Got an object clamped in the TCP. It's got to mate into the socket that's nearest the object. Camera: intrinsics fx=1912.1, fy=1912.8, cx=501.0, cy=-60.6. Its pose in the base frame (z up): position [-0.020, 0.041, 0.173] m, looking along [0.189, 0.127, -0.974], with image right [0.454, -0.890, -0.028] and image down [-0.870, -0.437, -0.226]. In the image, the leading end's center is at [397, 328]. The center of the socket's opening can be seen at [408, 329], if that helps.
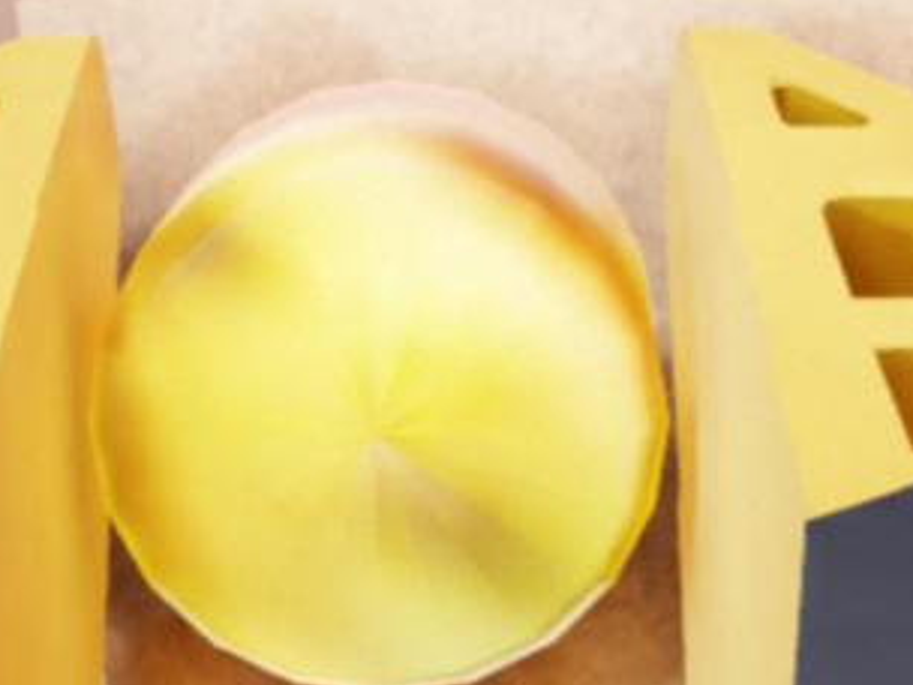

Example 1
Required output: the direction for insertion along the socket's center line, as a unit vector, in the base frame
[0.00, 0.00, -1.00]
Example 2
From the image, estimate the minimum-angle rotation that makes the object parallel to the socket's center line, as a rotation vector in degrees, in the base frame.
[-10, 18, 0]
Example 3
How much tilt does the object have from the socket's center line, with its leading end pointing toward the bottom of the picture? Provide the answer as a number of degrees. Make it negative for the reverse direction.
-20
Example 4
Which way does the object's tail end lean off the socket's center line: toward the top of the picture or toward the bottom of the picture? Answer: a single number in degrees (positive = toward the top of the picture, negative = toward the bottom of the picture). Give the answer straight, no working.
-20
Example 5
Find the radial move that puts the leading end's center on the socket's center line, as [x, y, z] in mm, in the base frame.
[0.2, 0.0, 0.0]
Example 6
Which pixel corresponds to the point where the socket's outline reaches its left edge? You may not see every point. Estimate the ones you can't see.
[163, 329]
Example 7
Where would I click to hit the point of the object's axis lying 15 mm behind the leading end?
[377, 421]
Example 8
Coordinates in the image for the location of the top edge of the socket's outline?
[411, 84]
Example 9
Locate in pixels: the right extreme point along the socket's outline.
[655, 329]
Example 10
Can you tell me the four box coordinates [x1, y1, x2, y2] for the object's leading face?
[149, 83, 647, 566]
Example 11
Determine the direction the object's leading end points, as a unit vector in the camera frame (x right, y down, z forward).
[0.02, -0.13, 0.99]
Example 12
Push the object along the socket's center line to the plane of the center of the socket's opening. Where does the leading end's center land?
[407, 332]
